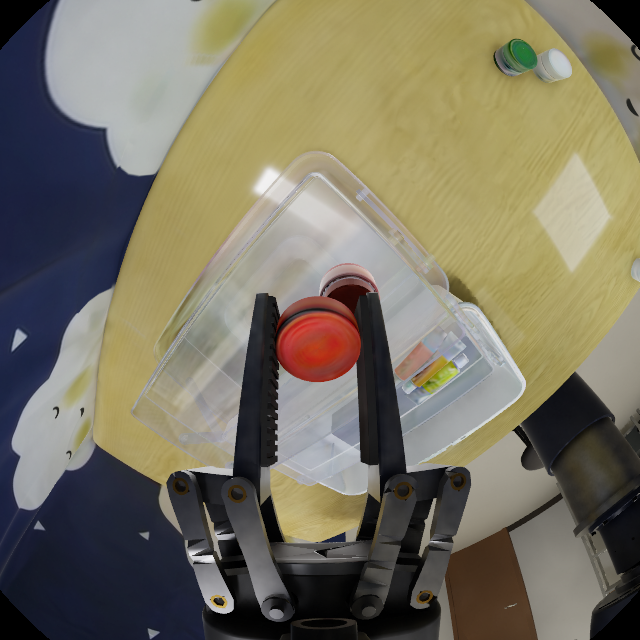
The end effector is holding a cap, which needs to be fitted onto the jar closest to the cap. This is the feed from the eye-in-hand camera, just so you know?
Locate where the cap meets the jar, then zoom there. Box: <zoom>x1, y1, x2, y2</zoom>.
<zoom>220, 250, 410, 440</zoom>
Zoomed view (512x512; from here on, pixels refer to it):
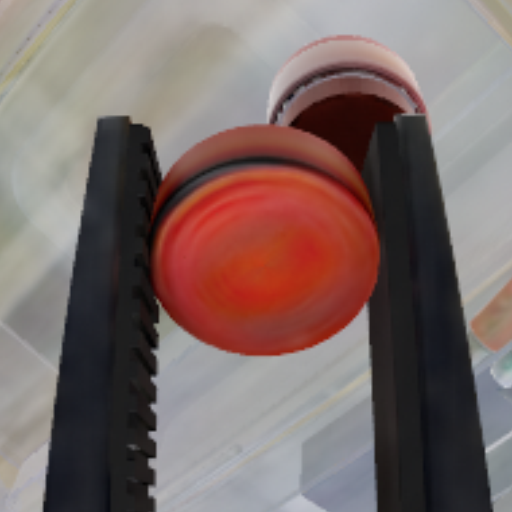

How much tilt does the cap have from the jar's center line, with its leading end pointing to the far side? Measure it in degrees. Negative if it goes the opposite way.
0

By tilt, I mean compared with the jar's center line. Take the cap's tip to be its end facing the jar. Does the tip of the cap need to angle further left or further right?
Further right

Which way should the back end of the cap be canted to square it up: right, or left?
It should be canted left.

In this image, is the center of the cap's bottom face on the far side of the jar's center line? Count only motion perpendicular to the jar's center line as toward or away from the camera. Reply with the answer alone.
No

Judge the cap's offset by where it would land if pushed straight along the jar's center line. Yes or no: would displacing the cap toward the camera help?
No

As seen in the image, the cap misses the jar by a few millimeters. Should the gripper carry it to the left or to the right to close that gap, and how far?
To the right, 15 mm

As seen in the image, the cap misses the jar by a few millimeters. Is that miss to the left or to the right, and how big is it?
To the left, 15 mm
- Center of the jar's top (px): (352, 164)
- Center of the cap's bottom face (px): (262, 225)
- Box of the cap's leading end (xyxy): [153, 124, 372, 313]
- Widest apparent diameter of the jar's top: 152 px
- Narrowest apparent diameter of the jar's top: 137 px
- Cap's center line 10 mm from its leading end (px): (263, 260)
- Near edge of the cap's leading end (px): (256, 123)
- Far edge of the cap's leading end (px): (267, 314)
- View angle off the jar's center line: 26°
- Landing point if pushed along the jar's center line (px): (269, 155)
